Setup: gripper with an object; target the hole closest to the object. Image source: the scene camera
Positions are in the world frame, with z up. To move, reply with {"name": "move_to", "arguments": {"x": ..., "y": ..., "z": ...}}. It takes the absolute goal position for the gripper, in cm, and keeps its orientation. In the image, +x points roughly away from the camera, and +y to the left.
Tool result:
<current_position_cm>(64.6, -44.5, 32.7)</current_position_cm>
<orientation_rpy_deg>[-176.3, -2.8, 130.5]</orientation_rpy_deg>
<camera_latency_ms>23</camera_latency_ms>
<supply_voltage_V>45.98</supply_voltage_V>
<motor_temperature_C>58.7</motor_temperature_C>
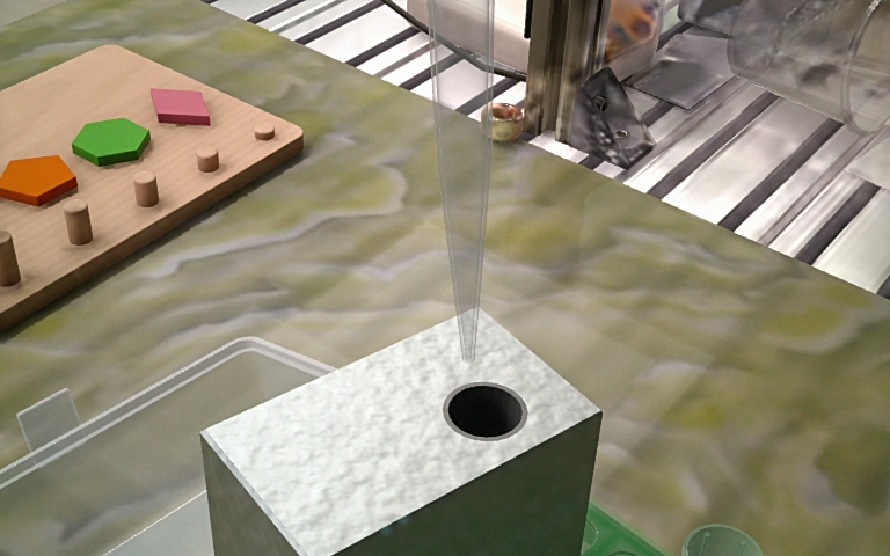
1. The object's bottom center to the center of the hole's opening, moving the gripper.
{"name": "move_to", "arguments": {"x": 64.4, "y": -44.8, "z": 31.7}}
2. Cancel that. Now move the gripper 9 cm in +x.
{"name": "move_to", "arguments": {"x": 73.6, "y": -44.5, "z": 32.7}}
